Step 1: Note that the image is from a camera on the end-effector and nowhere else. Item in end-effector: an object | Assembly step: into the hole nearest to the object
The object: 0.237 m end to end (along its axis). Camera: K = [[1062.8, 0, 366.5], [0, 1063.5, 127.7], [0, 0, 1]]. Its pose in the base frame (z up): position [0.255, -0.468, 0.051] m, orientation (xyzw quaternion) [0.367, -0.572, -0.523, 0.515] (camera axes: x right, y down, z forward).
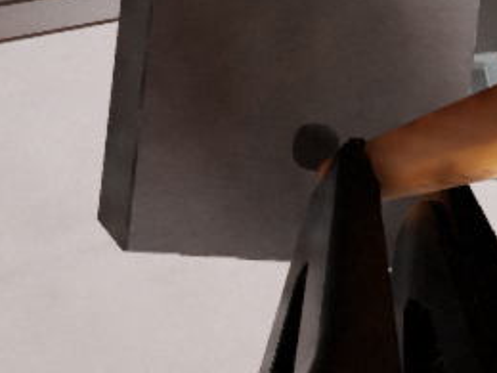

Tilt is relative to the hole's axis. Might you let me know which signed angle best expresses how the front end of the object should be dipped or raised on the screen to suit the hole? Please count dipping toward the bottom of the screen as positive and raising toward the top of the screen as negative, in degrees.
-8°
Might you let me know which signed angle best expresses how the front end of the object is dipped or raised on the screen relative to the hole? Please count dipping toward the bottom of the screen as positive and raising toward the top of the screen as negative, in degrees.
+8°
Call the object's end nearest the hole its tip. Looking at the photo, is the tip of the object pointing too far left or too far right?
It's pointing too far right.
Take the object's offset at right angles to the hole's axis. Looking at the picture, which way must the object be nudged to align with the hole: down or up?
Up
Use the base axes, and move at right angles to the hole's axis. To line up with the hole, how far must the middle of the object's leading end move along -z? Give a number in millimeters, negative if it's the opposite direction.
3
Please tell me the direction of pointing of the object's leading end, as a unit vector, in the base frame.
[-0.85, 0.50, 0.14]
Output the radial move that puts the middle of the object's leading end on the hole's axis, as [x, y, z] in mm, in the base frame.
[-3.3, -5.5, -2.8]
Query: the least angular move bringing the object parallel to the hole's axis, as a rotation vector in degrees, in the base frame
[-4, -7, 0]
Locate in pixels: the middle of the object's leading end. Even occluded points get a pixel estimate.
(339, 183)
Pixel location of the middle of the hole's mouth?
(316, 147)
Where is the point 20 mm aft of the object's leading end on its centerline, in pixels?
(380, 170)
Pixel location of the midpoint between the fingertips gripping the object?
(377, 186)
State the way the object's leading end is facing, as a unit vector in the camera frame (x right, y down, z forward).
[-0.28, 0.13, 0.95]
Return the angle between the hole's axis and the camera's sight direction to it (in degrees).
16
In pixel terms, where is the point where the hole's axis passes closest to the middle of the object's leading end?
(377, 153)
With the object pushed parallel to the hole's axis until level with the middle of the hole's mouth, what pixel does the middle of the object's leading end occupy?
(283, 172)
